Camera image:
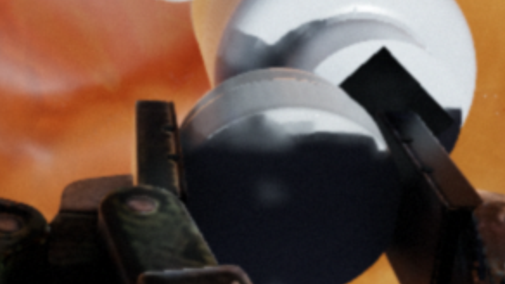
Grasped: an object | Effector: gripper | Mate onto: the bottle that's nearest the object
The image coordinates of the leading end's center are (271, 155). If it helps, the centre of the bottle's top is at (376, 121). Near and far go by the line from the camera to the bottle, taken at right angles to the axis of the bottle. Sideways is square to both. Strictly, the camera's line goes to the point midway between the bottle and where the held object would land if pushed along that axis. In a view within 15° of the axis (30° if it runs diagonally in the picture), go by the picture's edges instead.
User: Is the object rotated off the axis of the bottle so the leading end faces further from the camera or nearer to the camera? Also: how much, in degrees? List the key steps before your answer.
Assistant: If it were straight, the object would be seen about 26° from end-on
It's seen about 34° from end-on
Its tail end leans 34 - 26 = 8° further from the camera, so its leading end points nearer to the camera
=> 8° nearer
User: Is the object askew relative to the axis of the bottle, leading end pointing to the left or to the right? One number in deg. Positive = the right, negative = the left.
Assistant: 5
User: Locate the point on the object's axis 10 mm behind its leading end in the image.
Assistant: (280, 187)
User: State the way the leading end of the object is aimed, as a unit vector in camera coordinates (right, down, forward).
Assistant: [0.01, -0.40, 0.92]
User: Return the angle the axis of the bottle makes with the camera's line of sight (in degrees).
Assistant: 27
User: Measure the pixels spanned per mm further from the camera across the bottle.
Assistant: 4.9
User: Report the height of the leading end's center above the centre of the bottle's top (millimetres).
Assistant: 4.0
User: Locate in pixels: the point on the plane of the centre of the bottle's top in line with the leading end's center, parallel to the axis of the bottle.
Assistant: (267, 146)
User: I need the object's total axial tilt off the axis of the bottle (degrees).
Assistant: 9
